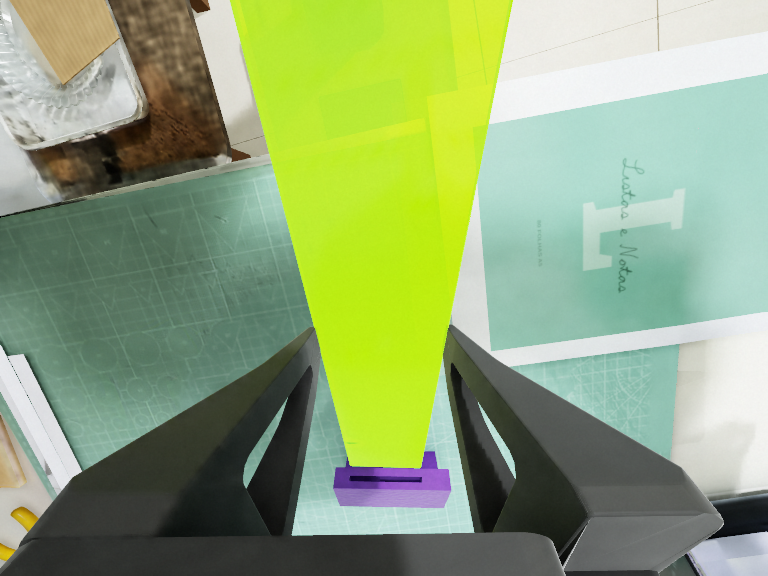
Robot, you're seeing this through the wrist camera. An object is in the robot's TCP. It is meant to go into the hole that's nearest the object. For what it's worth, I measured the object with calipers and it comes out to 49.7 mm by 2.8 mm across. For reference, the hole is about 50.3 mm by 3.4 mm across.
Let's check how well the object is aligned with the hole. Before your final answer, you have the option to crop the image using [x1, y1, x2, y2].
[290, 300, 530, 540]
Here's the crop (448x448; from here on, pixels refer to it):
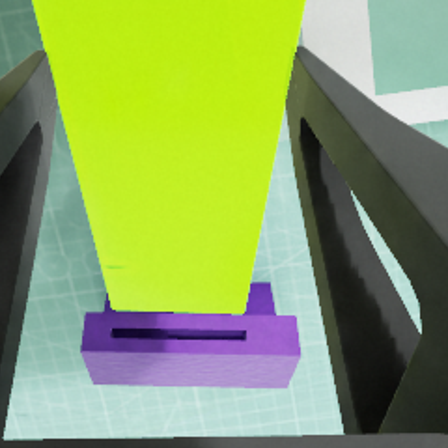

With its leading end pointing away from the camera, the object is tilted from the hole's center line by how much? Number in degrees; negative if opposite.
1

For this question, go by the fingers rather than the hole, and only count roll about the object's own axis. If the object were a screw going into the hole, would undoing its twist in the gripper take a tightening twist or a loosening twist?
It would take a loosening twist of 2 degrees.

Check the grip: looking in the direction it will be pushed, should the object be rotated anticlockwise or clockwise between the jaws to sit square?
It should be rotated anticlockwise between the jaws.

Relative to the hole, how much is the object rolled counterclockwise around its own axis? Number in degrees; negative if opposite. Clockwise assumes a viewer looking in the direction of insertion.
-1

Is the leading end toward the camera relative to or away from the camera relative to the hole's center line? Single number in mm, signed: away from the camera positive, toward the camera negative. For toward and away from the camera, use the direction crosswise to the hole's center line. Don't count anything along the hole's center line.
7.4

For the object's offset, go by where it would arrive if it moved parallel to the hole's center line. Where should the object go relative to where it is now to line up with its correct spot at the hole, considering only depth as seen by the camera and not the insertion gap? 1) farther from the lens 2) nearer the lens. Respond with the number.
2

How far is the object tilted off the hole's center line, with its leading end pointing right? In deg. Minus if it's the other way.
0

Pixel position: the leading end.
[178, 308]

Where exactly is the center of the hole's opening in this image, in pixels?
[178, 334]

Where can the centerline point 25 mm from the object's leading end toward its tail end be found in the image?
[177, 283]

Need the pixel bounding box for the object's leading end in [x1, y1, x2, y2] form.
[112, 302, 243, 314]

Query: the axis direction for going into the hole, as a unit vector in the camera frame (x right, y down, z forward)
[0.01, 0.75, 0.66]

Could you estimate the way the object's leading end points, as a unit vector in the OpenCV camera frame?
[0.01, 0.74, 0.67]

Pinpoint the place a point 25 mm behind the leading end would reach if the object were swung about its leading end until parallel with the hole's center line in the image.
[177, 282]

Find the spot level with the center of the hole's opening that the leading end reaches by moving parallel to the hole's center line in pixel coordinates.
[178, 312]
